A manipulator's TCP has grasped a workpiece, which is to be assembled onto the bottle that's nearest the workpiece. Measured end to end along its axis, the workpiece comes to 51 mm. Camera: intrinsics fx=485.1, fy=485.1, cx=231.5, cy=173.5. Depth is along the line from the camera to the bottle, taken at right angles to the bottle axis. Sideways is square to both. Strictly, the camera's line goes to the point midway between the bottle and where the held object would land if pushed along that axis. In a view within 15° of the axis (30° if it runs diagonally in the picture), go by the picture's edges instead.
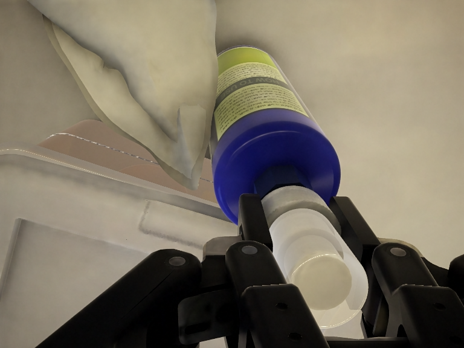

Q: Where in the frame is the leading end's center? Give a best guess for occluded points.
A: [291, 223]
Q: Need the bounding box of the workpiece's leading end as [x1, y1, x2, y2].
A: [252, 185, 329, 259]
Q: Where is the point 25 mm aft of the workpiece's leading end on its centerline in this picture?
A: [305, 251]
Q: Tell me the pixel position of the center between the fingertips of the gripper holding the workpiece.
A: [291, 218]
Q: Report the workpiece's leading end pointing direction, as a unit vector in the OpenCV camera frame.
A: [-0.06, -0.24, 0.97]
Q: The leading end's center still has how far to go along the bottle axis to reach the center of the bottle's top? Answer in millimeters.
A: 5 mm
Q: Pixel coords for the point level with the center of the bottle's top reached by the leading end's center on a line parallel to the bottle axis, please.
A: [288, 216]
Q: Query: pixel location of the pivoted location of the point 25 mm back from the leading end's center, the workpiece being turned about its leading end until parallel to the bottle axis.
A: [307, 267]
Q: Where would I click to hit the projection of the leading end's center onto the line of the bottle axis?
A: [290, 215]
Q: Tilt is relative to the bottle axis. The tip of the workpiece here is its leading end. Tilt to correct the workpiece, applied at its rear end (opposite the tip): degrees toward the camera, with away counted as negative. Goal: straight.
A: -13°
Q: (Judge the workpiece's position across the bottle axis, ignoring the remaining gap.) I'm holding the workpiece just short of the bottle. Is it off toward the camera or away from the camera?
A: It's off away from the camera.
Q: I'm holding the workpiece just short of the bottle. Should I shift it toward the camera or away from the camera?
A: I should shift it toward the camera.
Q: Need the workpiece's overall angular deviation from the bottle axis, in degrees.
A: 13
